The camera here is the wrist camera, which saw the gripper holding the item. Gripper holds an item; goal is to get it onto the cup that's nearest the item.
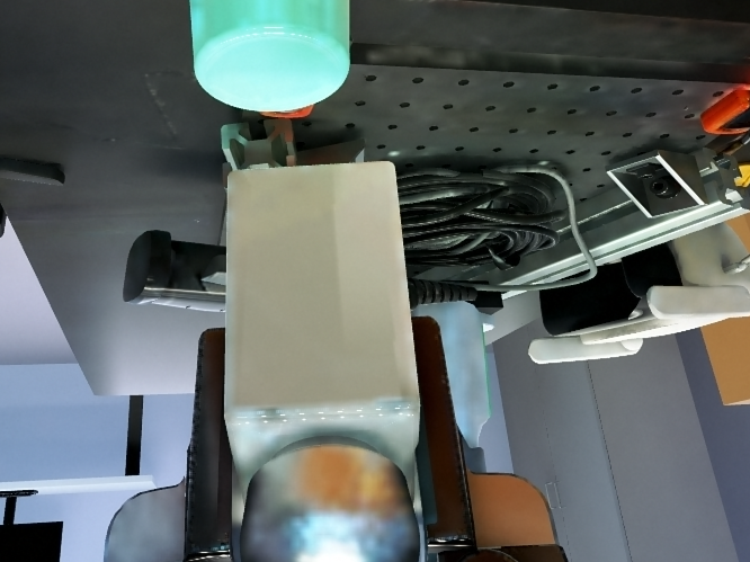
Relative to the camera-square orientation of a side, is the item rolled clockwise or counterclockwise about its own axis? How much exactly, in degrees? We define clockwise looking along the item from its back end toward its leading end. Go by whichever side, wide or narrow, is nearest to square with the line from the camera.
1 deg counterclockwise
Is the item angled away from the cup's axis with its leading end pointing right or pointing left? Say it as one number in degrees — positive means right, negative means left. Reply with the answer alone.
+1
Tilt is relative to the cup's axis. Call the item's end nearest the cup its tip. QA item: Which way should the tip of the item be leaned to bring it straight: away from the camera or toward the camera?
The tip should be leaned 28° toward the camera.
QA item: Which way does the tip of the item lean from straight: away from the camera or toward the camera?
The tip leans 28° away from the camera.
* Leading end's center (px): (315, 226)
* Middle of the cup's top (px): (272, 75)
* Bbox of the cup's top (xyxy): [195, 30, 347, 114]
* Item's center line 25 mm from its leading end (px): (319, 312)
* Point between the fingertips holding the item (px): (321, 347)
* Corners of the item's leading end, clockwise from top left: (227, 167), (394, 157), (393, 278), (244, 287)
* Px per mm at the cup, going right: 4.1
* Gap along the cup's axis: 40 mm
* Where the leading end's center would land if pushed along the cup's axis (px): (306, 73)
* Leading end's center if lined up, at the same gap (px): (277, 229)
